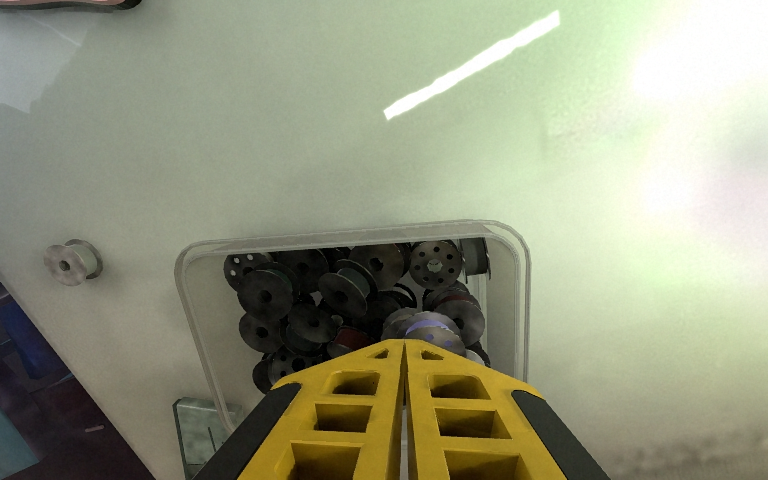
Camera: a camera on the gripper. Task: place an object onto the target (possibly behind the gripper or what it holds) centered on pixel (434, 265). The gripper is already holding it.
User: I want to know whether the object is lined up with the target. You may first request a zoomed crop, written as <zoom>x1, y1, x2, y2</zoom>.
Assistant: <zoom>360, 240, 550, 430</zoom>
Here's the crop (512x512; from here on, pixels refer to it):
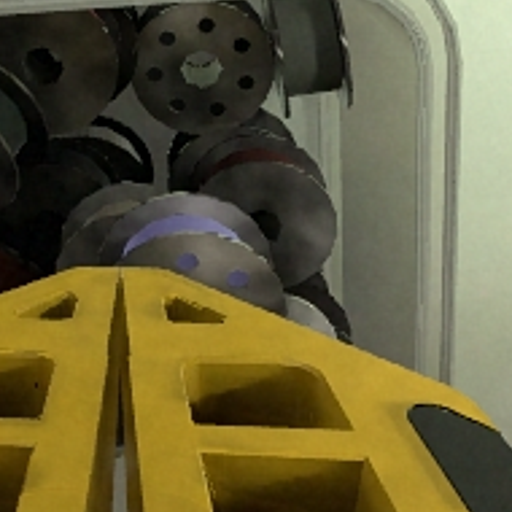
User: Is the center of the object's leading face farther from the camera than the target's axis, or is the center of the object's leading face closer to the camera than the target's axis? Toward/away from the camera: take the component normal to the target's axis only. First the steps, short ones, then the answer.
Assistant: Leading end at (184, 270), target at (201, 69)
Gap along the axis ≈ 28.4 mm
Pushed straight on, it lands at (180, 157)
Its miss has a component of 87.3 px farther from the camera
Scale that way ≈ 6.17 px/mm
Offset = 87.3 / 6.17 = 14.1 mm
Final answer: Farther
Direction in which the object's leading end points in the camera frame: [0.04, -0.29, 0.96]
